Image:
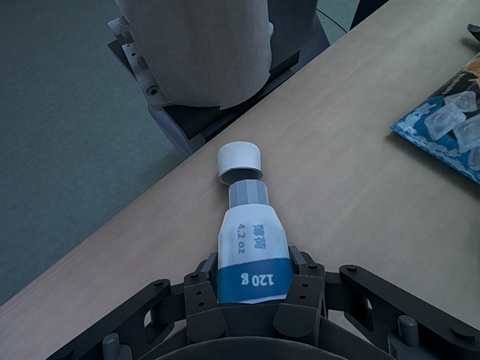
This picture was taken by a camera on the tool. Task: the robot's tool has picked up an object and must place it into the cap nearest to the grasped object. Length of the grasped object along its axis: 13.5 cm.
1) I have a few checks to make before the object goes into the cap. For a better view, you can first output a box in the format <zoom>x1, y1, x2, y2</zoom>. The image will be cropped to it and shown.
<zoom>150, 130, 340, 320</zoom>
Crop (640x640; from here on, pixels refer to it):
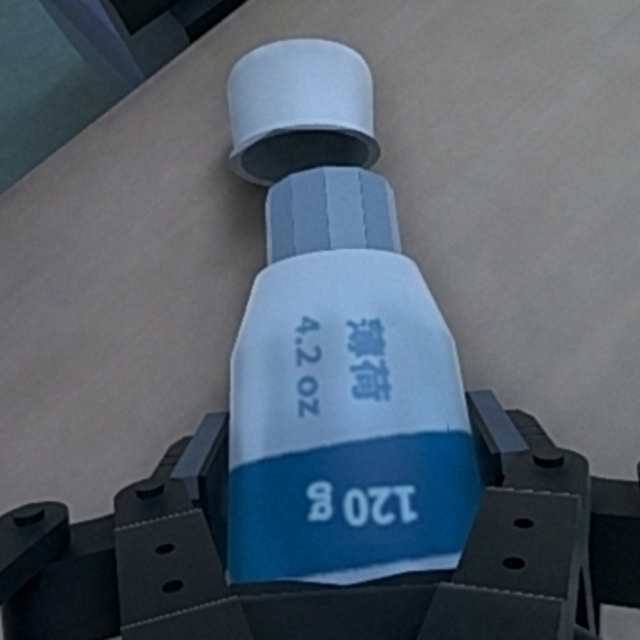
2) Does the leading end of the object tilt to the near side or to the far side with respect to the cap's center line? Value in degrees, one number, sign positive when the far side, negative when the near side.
6
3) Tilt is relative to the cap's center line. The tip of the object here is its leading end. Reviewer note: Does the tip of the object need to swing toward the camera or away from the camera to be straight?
The tip needs to swing 6° toward the camera.
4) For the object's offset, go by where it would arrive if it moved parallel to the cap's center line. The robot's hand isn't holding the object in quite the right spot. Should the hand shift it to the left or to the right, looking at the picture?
It should shift it to the left.
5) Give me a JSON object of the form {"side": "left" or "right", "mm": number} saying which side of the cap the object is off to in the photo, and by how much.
{"side": "right", "mm": 5.4}
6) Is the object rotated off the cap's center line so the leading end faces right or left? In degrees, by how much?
0 deg
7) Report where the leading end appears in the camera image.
x=329, y=197
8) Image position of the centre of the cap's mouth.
x=304, y=158
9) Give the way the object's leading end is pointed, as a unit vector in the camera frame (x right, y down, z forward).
[-0.06, -0.86, 0.50]
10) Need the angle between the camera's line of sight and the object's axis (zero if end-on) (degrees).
62 deg
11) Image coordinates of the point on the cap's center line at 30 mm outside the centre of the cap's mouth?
x=313, y=269
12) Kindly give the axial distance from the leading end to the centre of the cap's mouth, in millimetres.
11.6 mm
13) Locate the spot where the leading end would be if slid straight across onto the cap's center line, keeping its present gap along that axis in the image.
x=307, y=200
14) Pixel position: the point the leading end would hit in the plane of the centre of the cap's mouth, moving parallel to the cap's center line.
x=325, y=156
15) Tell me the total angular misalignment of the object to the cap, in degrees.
6 deg
